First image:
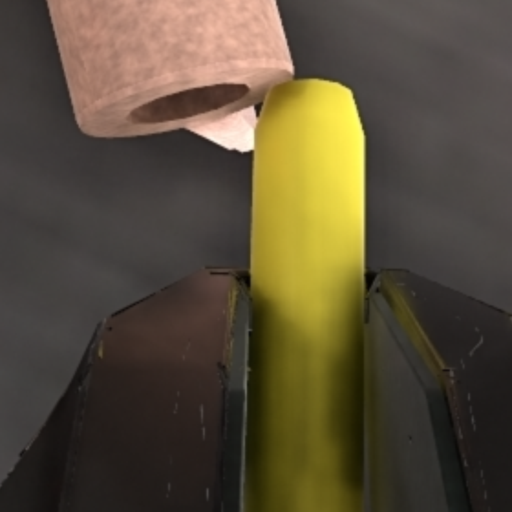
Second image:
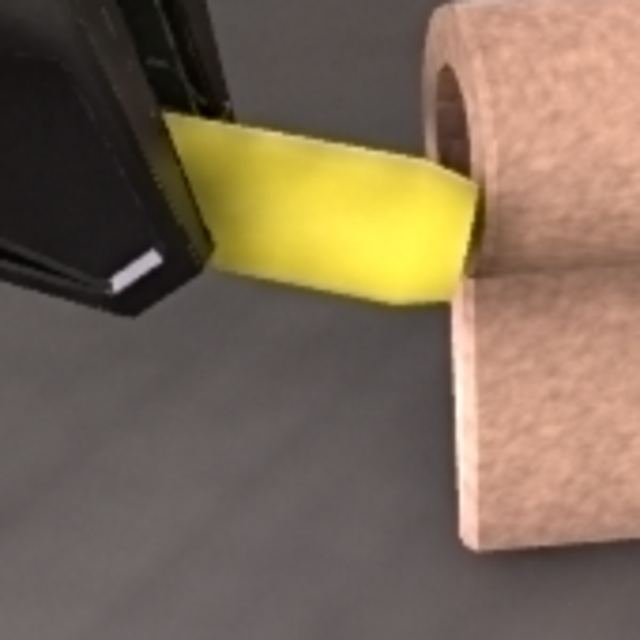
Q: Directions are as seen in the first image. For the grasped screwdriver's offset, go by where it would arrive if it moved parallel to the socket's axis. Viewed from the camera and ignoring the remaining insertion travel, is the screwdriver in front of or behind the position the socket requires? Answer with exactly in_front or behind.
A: behind

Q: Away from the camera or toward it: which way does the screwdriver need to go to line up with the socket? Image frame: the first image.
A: toward

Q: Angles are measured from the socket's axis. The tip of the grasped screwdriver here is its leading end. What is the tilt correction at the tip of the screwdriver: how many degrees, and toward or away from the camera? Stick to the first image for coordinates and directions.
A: 12° toward the camera

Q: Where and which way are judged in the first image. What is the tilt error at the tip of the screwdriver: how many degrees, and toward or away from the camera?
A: 12° away from the camera

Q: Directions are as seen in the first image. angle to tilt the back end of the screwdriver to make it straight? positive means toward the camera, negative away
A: -12°

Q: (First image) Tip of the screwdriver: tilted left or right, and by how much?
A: Right by 15°

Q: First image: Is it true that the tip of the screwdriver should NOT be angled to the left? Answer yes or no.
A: no

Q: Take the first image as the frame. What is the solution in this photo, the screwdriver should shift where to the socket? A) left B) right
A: A

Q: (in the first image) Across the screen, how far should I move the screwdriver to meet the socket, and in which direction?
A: 9.1 mm to the left

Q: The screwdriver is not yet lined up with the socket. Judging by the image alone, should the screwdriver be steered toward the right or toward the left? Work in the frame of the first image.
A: Toward the left
